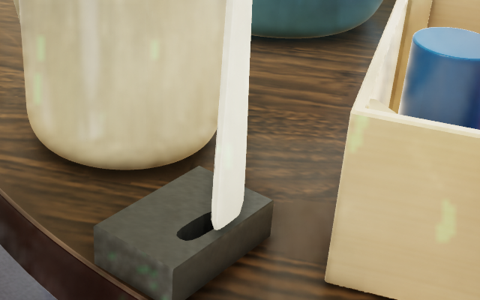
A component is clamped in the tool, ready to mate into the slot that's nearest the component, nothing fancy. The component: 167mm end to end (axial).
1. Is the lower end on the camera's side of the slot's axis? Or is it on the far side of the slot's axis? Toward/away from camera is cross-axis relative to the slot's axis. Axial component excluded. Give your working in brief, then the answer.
Lower end at x=227, y=220, slot at x=201, y=225
Gap along the axis ≈ 1.8 mm
Pushed straight in, it lands at x=226, y=224
Its miss has a component of 2.0 px away from the camera
Scale that way ≈ 1.83 px/mm
Offset = 2.0 / 1.83 = 1.1 mm
Answer: far side

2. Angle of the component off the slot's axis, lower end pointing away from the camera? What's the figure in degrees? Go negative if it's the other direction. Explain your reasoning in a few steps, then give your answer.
If it were straight, the component would be seen about 55° from end-on
It's seen about 50° from end-on
Its rear end leans 55 - 50 = 5° towards the camera, so its lower end points away from the camera
Answer: 5
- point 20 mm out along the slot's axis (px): x=204, y=171
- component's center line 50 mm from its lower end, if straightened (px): x=237, y=74
